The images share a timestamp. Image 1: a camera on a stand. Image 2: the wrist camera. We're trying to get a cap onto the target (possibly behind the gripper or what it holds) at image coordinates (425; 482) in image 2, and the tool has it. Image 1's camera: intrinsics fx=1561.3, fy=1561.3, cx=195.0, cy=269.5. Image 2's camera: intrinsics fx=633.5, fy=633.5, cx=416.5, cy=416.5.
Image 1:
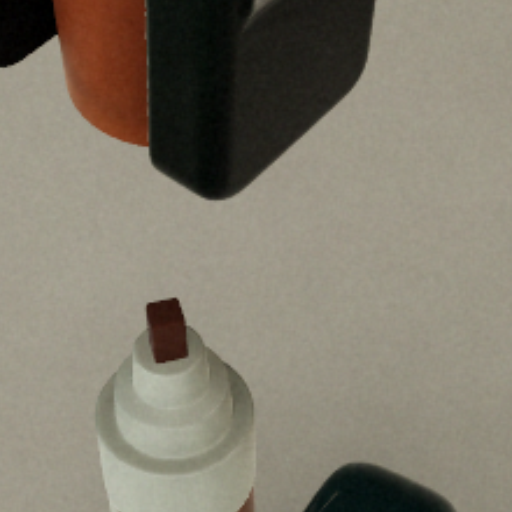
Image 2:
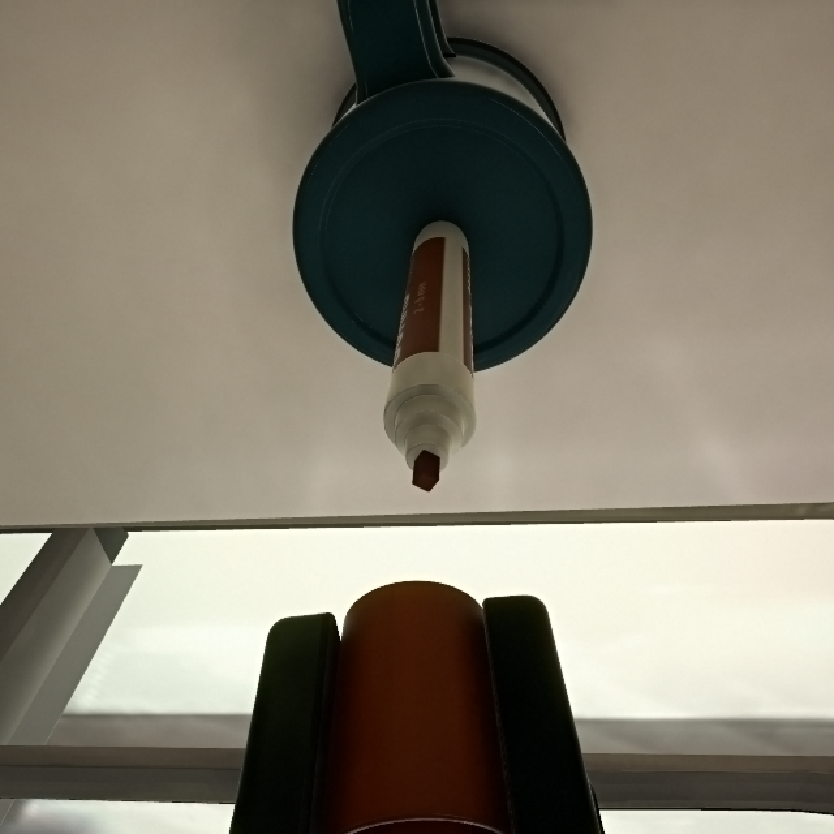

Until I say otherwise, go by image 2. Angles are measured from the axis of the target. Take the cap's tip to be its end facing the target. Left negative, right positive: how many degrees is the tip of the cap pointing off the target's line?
-5°
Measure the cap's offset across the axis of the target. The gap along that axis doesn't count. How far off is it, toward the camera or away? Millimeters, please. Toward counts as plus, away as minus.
+3 mm
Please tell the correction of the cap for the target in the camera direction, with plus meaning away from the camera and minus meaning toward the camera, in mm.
+3 mm
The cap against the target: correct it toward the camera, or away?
away
